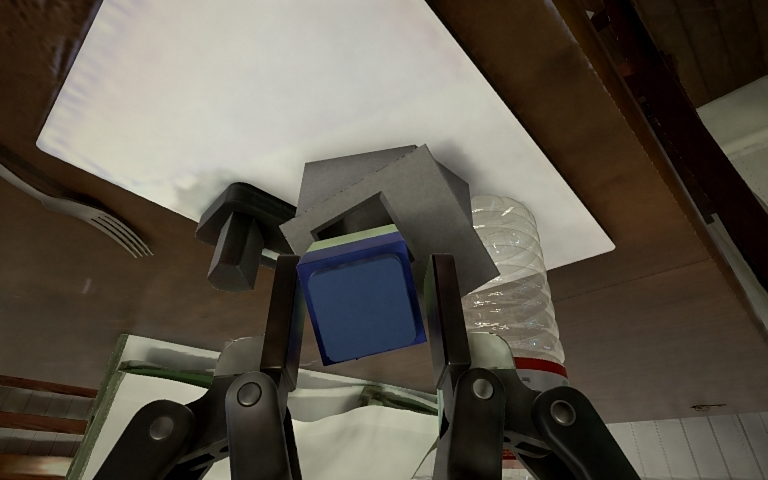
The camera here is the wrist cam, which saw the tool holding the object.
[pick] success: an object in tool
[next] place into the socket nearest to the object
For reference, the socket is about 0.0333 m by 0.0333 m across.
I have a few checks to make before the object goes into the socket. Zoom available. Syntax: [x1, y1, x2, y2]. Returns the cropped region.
[240, 150, 500, 410]
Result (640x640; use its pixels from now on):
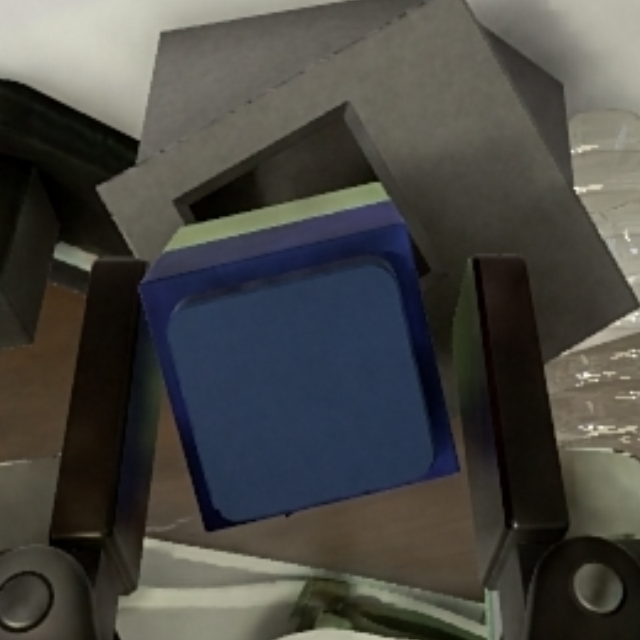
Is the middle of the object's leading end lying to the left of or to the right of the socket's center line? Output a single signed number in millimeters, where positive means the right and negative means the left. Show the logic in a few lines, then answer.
Leading end at x=303, y=301, socket at x=311, y=238
Gap along the axis ≈ 6.1 mm
Pushed straight in, it lands at x=303, y=299
Its miss has a component of 8.8 px to the left
Scale that way ≈ 6.14 px/mm
Offset = 8.8 / 6.14 = 1.4 mm
Answer: -1.4
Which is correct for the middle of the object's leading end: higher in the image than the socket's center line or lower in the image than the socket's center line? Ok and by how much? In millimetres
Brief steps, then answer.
Leading end at x=303, y=301, socket at x=311, y=238
Gap along the axis ≈ 6.1 mm
Pushed straight in, it lands at x=303, y=299
Its miss has a component of 61.2 px toward the bottom of the picture
Scale that way ≈ 6.13 px/mm
Offset = 61.2 / 6.13 = 10.0 mm
Answer: 10.0 mm lower
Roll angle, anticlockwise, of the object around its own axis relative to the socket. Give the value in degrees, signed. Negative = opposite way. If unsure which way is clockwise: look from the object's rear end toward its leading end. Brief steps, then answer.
Across its leading end, its midline runs from x=204, y=324 to x=401, y=278
Matched to the socket, that would run from x=215, y=351 to x=391, y=251
So it's rolled about 17° clockwise
Answer: -17
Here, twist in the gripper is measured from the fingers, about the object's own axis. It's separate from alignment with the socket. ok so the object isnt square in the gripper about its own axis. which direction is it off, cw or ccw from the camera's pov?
ccw
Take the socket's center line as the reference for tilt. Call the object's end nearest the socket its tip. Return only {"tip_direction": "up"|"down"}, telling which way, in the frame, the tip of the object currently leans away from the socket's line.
{"tip_direction": "up"}
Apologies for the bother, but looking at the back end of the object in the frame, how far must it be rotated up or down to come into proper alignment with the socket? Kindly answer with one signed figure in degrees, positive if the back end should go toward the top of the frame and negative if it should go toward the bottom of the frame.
+11°
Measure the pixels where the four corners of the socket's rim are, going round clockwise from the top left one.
x=171, y=200, x=349, y=99, x=450, y=275, x=274, y=378
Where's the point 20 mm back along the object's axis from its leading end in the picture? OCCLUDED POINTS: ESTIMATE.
x=303, y=337
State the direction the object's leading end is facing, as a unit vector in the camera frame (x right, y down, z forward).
[-0.05, -0.17, 0.98]
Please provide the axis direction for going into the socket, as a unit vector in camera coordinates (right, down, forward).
[-0.05, 0.02, 1.00]
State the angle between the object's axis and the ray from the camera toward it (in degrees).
14
